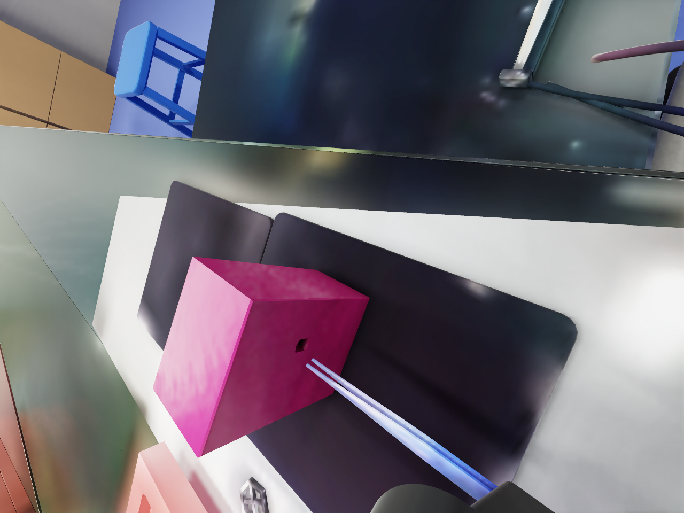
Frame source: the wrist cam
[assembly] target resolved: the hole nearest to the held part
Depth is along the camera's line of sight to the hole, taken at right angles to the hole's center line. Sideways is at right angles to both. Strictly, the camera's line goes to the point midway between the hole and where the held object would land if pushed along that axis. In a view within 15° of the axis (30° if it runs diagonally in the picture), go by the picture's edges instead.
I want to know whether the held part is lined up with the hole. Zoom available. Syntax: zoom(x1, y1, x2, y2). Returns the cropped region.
zoom(220, 290, 360, 430)
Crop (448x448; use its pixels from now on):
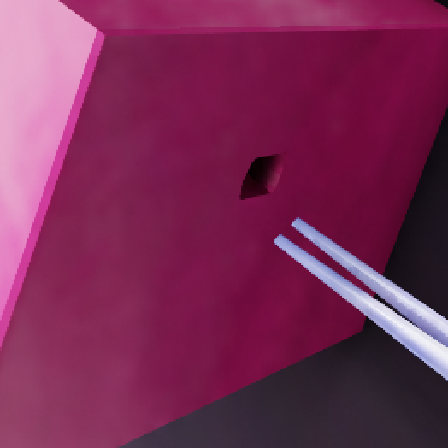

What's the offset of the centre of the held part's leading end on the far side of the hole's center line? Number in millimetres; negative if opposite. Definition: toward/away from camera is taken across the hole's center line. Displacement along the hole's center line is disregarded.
-4.0

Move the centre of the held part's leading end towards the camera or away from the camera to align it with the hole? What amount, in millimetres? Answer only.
4.0 mm away

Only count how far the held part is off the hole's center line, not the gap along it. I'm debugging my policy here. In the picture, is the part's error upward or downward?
Downward

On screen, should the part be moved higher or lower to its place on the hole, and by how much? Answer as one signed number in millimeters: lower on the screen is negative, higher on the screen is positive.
+3.4 mm

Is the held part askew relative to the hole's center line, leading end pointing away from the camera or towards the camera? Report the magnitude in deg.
10° towards

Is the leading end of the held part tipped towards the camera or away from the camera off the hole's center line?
towards

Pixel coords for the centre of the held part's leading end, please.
(285, 230)

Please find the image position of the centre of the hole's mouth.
(263, 176)

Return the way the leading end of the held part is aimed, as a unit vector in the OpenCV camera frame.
[-0.81, -0.42, 0.42]

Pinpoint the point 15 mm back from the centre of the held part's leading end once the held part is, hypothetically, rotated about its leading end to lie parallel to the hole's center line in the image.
(378, 303)

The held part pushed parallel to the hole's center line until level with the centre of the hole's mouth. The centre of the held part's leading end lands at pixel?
(233, 188)
